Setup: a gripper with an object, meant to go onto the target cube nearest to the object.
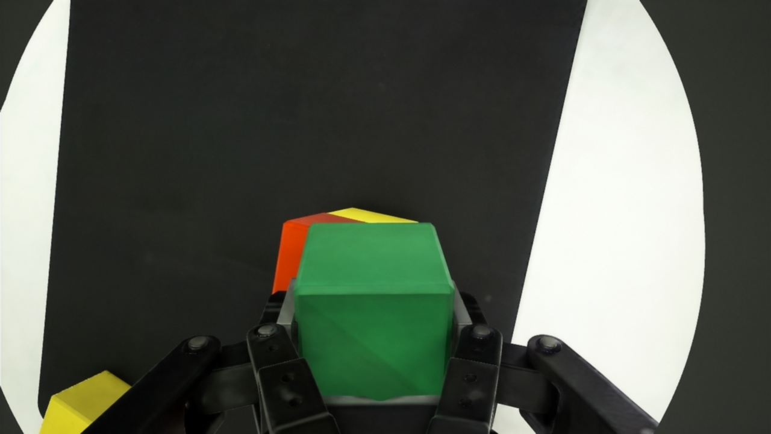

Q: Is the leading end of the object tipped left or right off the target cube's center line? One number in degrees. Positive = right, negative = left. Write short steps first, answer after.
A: Leading end at (371,274)
30 mm back along its center line: (373,317)
If it were straight, that would be at (348,291)
The difference has a component of 22.8 px right
At about 2.66 px/mm, that's 22.8 / 2.66 = 8.6 mm
Its tail end leans asin(8.6 / 30) = 17° that way, so its leading end points left
So: -17
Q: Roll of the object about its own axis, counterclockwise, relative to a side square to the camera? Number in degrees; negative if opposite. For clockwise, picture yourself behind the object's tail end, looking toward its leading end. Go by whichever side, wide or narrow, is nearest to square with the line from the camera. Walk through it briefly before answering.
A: Across its leading end, its midline runs from (312,275) to (430,274)
Square to the camera, that would run from (312,277) to (430,272)
So it's rolled about 2° clockwise
So: -2
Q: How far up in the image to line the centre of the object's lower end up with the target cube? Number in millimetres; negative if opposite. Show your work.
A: Leading end at (371,274), target cube at (321,283)
Gap along the axis ≈ 17.1 mm
Pushed straight on, it lands at (382,267)
Its miss has a component of 19.4 px up in the image
Scale that way ≈ 2.14 px/mm
Offset = 19.4 / 2.14 = 9.1 mm
So: -9.1
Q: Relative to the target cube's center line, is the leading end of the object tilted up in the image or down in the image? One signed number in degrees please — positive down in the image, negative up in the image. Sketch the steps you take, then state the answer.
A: Leading end at (371,274)
30 mm back along its center line: (373,317)
If it were straight, that would be at (348,291)
The difference has a component of 26.6 px down in the image
At about 2.73 px/mm, that's 26.6 / 2.73 = 9.7 mm
Its tail end leans asin(9.7 / 30) = 19° that way, so its leading end points up in the image
So: -19
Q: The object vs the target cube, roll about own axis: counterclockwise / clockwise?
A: counterclockwise
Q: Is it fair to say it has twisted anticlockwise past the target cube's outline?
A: Yes
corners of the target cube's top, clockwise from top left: (283,221), (379,245), (360,345), (267,318)
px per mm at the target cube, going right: 2.0
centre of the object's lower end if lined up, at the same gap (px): (306,291)
